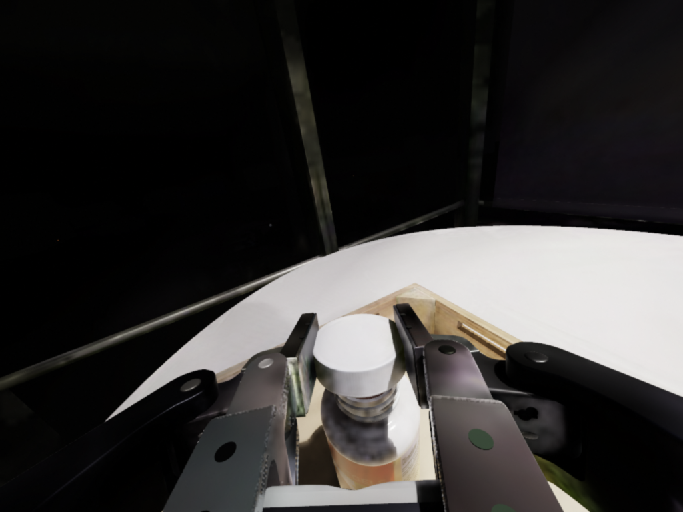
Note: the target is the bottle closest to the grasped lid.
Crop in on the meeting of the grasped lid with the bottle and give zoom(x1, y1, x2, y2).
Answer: zoom(290, 232, 570, 512)
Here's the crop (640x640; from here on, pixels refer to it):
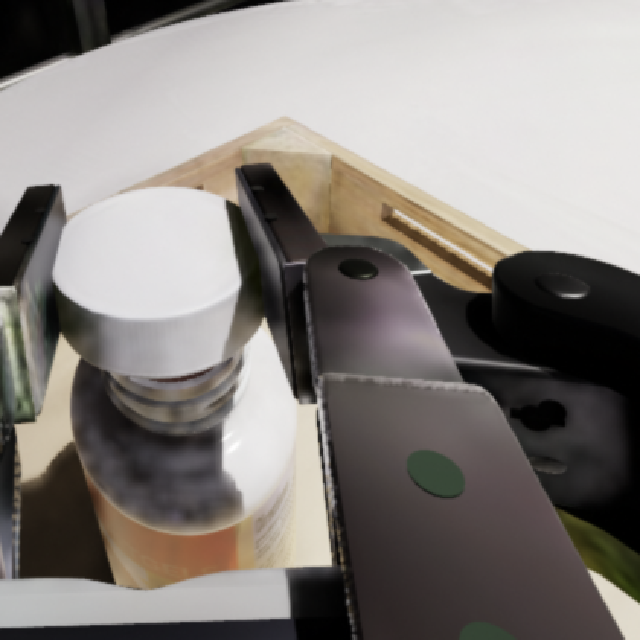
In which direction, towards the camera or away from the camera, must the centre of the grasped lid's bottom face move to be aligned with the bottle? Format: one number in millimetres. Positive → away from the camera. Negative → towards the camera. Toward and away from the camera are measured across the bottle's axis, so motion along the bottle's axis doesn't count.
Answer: +12.7
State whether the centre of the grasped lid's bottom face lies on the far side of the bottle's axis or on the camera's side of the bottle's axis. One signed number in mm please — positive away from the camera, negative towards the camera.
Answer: -12.7
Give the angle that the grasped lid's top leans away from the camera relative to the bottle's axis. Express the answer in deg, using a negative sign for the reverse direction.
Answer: +10
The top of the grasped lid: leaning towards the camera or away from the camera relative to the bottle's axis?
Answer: Away
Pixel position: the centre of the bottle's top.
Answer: [169, 315]
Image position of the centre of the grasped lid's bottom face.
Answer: [159, 291]
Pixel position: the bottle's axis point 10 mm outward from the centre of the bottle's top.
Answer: [164, 284]
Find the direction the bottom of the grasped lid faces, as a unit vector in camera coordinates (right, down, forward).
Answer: [0.13, 0.96, 0.24]
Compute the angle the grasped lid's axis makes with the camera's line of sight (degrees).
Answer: 51
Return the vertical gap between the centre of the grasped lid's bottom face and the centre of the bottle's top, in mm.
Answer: 22.7
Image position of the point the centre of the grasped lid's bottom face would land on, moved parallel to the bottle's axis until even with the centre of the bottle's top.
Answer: [171, 368]
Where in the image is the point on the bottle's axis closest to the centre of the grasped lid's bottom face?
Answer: [158, 242]
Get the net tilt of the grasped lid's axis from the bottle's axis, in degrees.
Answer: 10
